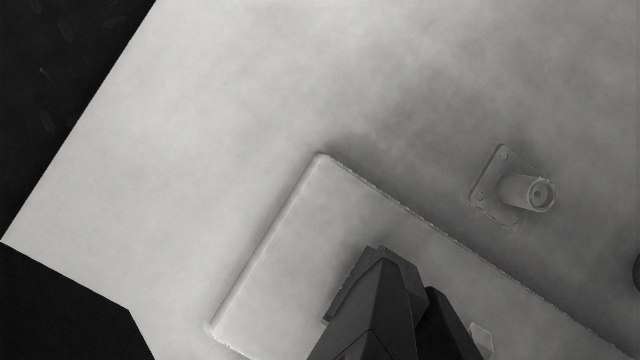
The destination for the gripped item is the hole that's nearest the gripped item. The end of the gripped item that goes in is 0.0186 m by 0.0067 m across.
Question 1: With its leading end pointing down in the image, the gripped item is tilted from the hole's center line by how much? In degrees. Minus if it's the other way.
0
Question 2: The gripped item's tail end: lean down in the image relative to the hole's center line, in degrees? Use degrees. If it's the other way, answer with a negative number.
0
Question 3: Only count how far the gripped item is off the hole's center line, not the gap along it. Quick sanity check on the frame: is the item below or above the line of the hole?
Above
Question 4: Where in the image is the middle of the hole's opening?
(354, 294)
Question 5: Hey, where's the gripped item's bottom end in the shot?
(358, 285)
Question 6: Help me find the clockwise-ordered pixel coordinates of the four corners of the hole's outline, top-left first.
(362, 252), (387, 267), (345, 336), (320, 321)
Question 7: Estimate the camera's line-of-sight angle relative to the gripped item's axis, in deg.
25 degrees
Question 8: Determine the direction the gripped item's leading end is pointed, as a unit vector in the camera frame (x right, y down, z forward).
[-0.30, -0.10, 0.95]
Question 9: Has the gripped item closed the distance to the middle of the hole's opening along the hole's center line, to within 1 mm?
No
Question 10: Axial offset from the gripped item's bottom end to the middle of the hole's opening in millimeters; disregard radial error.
2.7 mm
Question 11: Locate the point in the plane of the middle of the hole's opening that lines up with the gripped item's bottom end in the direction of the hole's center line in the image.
(354, 282)
